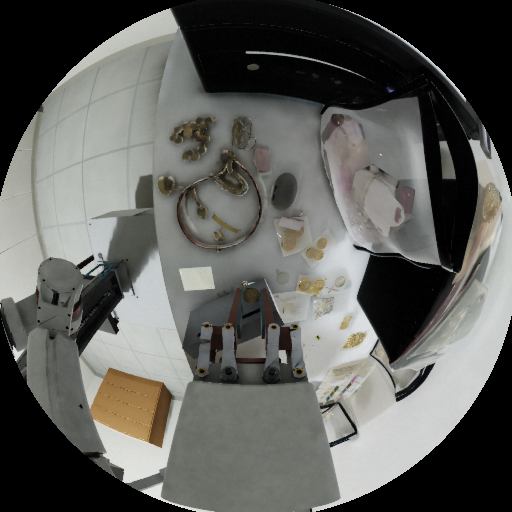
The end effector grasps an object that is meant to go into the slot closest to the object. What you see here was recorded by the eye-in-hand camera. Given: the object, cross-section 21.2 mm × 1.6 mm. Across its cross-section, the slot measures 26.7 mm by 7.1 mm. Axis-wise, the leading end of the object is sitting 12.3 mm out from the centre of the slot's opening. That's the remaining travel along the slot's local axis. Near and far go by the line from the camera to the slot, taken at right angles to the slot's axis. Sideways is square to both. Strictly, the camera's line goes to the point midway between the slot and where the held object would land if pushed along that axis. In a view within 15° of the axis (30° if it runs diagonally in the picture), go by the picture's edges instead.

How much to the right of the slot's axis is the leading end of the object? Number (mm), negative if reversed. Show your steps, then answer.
Leading end at (255, 303), slot at (251, 313)
Gap along the axis ≈ 12.3 mm
Pushed straight in, it lands at (259, 310)
Its miss has a component of 8.7 px to the right
Scale that way ≈ 0.8 px/mm
Offset = 8.7 / 0.8 = 10.9 mm
Final answer: 10.9
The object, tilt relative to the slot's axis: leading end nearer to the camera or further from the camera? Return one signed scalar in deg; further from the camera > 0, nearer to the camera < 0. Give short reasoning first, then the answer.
If it were straight, the object would be seen about 54° from end-on
It's seen about 62° from end-on
Its rear end leans 62 - 54 = 8° further from the camera, so its leading end points nearer to the camera
Final answer: -8
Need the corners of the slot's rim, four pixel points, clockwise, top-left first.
(241, 316), (260, 307), (261, 311), (242, 319)
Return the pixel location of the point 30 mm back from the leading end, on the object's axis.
(244, 282)
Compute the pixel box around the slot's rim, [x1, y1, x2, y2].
[241, 307, 261, 319]
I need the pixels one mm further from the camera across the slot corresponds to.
0.5
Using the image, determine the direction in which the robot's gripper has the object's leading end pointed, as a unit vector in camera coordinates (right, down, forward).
[0.42, 0.87, 0.26]
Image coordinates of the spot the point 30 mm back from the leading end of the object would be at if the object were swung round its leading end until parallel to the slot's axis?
(244, 284)
